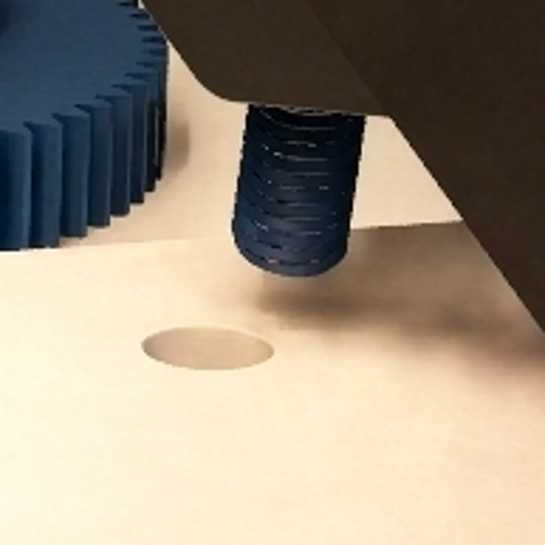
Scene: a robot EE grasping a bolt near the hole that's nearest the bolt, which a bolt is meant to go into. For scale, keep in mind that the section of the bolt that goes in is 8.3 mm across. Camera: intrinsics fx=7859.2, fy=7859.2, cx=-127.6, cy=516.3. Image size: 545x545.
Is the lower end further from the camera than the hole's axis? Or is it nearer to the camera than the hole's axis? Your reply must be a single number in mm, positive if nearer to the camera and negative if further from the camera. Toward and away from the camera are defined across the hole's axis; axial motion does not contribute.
-6.3
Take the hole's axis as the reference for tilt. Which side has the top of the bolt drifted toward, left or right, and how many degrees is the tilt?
Right, 4°
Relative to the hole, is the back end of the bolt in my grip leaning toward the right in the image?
Yes
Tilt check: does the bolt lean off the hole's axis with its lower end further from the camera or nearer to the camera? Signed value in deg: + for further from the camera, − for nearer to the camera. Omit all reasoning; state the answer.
18
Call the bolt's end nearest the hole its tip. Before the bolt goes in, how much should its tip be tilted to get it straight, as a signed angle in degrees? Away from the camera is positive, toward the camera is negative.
-18°
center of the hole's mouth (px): x=208, y=346
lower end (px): x=288, y=241
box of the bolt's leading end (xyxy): [229, 205, 347, 277]
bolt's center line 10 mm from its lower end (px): x=305, y=125
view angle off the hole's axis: 70°
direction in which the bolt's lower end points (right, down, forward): [-0.08, 0.78, 0.63]
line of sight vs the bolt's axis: 54°
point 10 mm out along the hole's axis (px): x=213, y=209
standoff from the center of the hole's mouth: 5.8 mm
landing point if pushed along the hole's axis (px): x=285, y=319
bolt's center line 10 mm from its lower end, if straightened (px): x=294, y=104
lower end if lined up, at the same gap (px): x=211, y=267
